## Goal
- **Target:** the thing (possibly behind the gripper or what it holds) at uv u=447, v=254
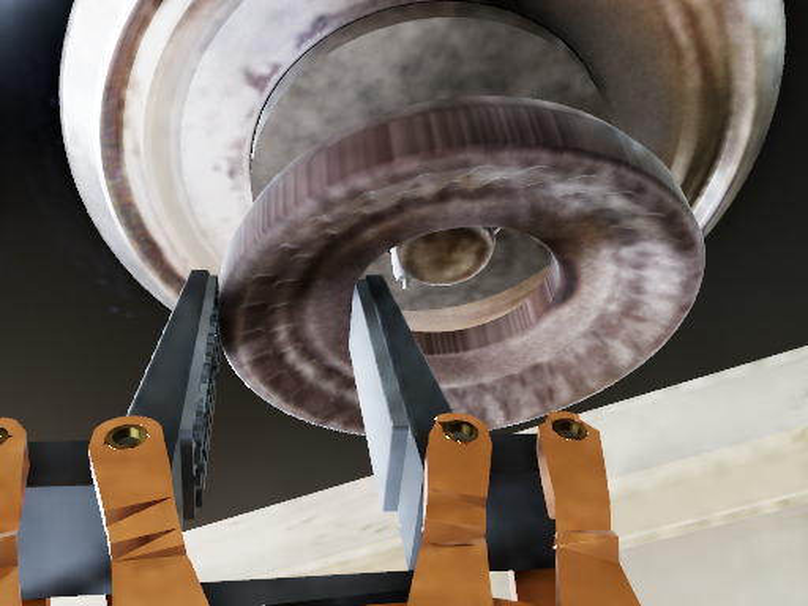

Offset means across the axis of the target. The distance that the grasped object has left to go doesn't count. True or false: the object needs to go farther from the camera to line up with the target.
True
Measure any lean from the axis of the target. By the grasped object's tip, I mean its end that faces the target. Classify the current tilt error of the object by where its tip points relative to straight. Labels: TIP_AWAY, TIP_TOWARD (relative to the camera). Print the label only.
TIP_TOWARD
